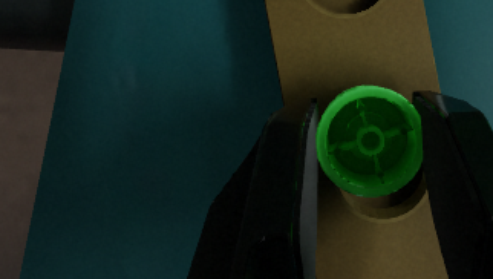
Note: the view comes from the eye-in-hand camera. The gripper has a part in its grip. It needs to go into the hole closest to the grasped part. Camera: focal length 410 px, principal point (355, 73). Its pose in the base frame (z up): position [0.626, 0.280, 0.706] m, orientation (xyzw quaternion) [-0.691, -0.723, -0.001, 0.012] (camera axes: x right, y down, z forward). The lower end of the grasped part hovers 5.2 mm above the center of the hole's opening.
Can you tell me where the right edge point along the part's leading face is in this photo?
(414, 132)
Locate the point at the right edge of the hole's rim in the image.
(430, 171)
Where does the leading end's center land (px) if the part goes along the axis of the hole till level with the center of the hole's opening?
(366, 130)
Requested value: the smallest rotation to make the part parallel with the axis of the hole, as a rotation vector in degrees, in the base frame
[0, 0, 0]
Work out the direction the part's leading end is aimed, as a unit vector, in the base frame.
[0.00, -0.01, -1.00]
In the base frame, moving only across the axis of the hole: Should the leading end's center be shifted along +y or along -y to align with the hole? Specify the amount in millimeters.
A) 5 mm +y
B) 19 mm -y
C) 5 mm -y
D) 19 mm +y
A
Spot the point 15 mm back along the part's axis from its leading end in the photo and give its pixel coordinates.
(370, 141)
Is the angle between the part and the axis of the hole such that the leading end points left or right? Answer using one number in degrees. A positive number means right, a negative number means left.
0
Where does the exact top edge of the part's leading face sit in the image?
(367, 85)
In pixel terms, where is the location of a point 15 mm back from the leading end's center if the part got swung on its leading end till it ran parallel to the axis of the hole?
(370, 141)
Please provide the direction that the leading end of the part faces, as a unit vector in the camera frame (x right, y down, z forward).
[-0.03, 0.01, 1.00]
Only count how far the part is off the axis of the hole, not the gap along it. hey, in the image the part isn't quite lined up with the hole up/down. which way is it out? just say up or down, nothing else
up
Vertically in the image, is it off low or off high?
High
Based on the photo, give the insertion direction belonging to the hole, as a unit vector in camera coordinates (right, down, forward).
[-0.02, 0.02, 1.00]
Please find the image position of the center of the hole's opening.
(383, 171)
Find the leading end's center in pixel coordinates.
(367, 133)
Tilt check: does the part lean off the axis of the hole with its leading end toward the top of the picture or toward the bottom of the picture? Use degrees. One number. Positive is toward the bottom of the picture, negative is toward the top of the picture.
0
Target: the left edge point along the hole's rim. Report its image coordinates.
(336, 172)
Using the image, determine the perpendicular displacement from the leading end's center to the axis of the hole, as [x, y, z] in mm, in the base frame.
[11.6, 5.5, 0.0]
